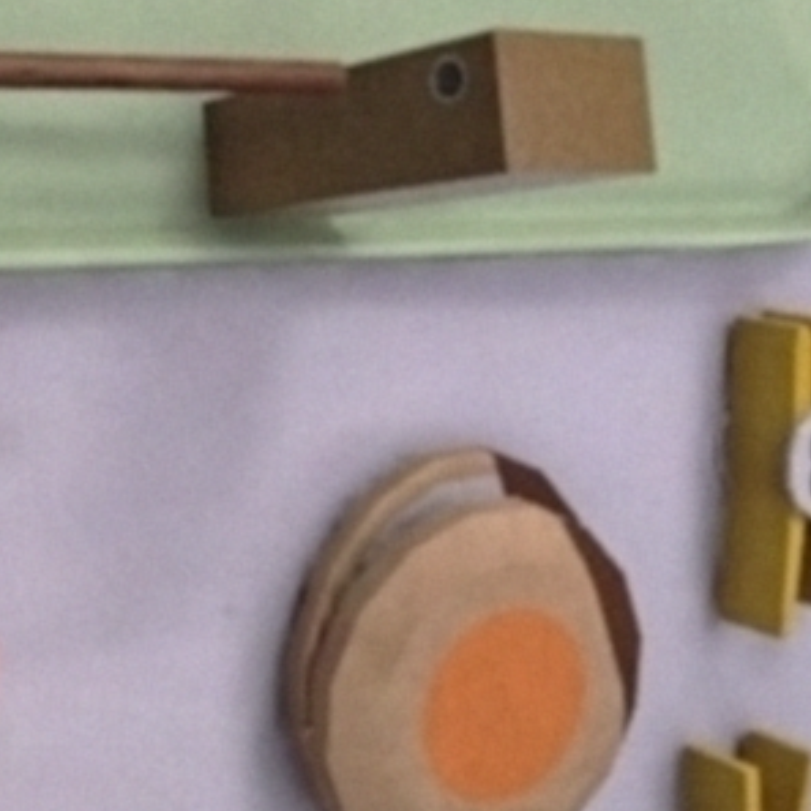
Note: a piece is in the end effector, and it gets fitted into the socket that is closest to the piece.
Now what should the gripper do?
Tilt the piece's tail end 13 degrees toward the viewer, pivoting on its leading end. Shift the piece 8 mm toward the viewer. Then push it straight in.
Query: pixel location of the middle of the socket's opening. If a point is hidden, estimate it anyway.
(448, 78)
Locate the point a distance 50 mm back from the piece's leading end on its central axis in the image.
(34, 71)
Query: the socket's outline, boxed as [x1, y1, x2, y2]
[434, 59, 463, 98]
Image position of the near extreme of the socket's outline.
(463, 79)
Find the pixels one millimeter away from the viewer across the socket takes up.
4.8
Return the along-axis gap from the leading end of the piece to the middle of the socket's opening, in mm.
15 mm
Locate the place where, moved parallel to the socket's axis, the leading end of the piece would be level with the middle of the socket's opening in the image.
(410, 80)
